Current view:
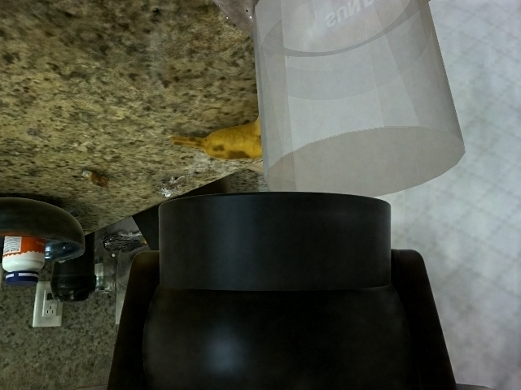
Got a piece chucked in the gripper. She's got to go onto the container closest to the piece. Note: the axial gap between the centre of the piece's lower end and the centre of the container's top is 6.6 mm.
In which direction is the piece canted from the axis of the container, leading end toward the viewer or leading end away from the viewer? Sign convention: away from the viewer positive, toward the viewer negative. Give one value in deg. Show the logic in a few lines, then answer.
If it were straight, the piece would be seen about 73° from end-on
It's seen about 83° from end-on
Its tail end leans 83 - 73 = 10° away from the viewer, so its leading end points toward the viewer
Answer: -10
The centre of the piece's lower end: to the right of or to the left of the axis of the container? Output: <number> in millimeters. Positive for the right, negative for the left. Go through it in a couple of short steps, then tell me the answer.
Leading end at (273, 208), container at (360, 172)
Gap along the axis ≈ 6.6 mm
Pushed straight on, it lands at (271, 179)
Its miss has a component of 89.5 px to the left
Scale that way ≈ 4.64 px/mm
Offset = 89.5 / 4.64 = 19.3 mm
Answer: -19.3
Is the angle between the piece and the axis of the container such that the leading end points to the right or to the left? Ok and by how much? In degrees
6 degrees right
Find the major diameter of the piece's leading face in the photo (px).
232
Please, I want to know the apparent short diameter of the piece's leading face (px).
27
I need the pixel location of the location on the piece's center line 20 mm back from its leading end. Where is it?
(274, 304)
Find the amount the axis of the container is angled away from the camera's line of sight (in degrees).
70
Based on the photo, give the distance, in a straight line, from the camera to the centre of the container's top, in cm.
9.3 cm
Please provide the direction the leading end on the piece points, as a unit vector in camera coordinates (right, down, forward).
[0.00, -0.99, 0.15]
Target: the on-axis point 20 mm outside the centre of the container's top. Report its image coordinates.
(375, 263)
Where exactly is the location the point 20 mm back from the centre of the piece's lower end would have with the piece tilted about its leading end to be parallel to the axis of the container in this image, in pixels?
(282, 304)
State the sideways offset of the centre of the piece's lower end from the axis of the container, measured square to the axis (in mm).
19.5
